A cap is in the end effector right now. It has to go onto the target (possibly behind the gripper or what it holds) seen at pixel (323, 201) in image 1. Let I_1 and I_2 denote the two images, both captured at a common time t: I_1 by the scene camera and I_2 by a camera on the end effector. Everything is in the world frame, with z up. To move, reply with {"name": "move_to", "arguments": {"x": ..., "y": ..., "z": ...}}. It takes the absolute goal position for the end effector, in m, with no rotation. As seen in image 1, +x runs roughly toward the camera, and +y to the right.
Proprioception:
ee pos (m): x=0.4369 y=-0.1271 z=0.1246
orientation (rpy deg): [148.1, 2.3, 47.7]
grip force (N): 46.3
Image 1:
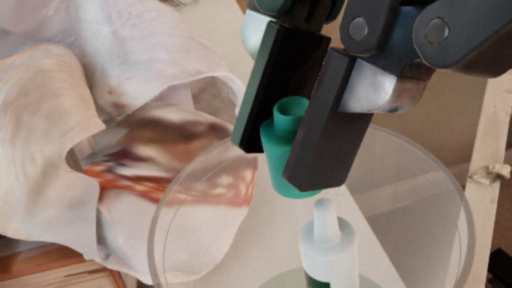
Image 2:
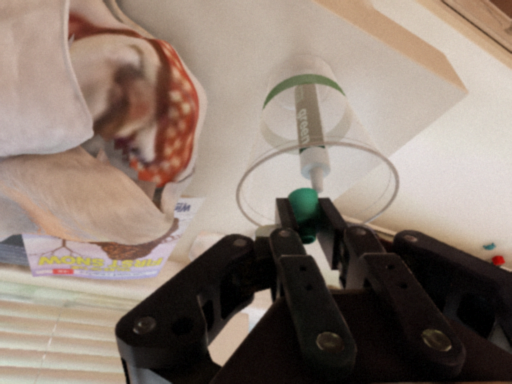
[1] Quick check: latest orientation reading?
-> [148.1, 2.3, 47.7]

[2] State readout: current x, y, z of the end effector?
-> x=0.4369 y=-0.1271 z=0.1246

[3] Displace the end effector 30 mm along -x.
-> {"name": "move_to", "arguments": {"x": 0.4069, "y": -0.1271, "z": 0.1246}}

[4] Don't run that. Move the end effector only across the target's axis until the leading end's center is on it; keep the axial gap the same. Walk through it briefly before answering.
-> Now at x=0.4369 y=-0.1271 z=0.1246
Move by x=0.0065 y=0.0069 z=0.0000
x: 0.4369 + 0.0065 = 0.4434
y: -0.1271 + 0.0069 = -0.1202
z: 0.1246 + 0.0000 = 0.1246
Answer: {"name": "move_to", "arguments": {"x": 0.4434, "y": -0.1202, "z": 0.1246}}
